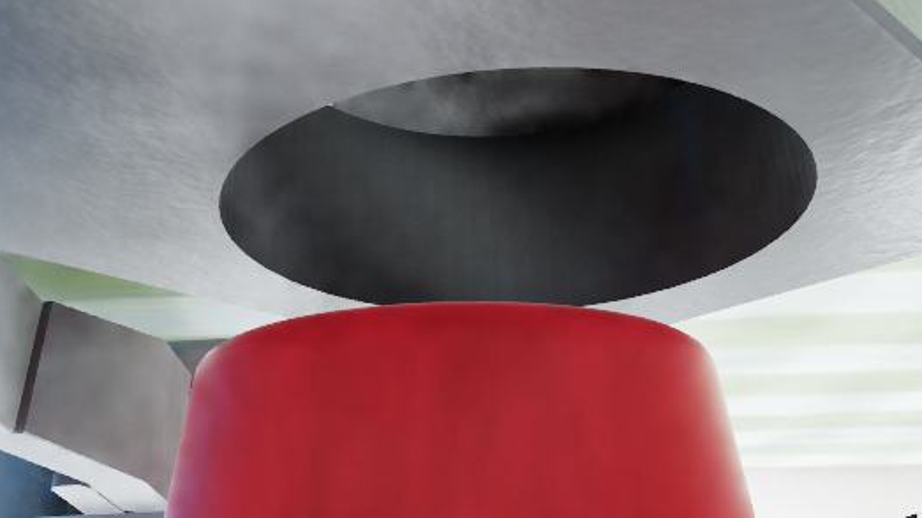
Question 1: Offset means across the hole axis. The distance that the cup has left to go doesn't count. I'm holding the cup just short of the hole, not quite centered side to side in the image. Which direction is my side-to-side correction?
Rightward.

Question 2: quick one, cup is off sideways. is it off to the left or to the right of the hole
to the left

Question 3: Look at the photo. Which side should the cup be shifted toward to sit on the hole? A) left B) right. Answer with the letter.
B

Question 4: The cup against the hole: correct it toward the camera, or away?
toward the camera

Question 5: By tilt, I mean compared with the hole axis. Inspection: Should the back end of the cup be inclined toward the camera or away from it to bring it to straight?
The back end should be inclined 3° toward the camera.
